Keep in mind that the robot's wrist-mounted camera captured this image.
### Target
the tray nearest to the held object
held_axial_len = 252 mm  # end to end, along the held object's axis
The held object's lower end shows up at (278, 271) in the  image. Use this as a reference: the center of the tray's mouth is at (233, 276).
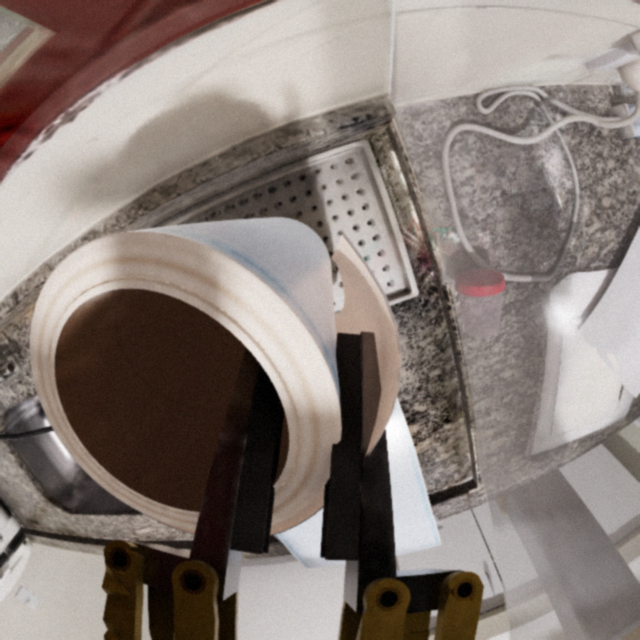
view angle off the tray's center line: 18°
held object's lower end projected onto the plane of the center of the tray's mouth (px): (280, 268)
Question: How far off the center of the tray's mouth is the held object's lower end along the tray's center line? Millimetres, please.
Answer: Hard to tell from this far: probably 0 to 32 mm. A closer look would settle it.
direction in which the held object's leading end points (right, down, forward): [0.02, -0.30, 0.95]
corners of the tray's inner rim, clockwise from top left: (92, 268), (361, 144), (411, 293), (146, 384)
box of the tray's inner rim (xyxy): [92, 144, 411, 384]
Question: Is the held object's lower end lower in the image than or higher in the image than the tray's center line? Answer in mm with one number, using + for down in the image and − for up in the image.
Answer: -7.4
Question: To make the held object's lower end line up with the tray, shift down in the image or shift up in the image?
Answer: down
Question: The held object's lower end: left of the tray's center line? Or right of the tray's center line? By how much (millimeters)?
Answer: 52.1 mm right
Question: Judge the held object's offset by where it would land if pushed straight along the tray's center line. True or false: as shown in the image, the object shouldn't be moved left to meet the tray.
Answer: False
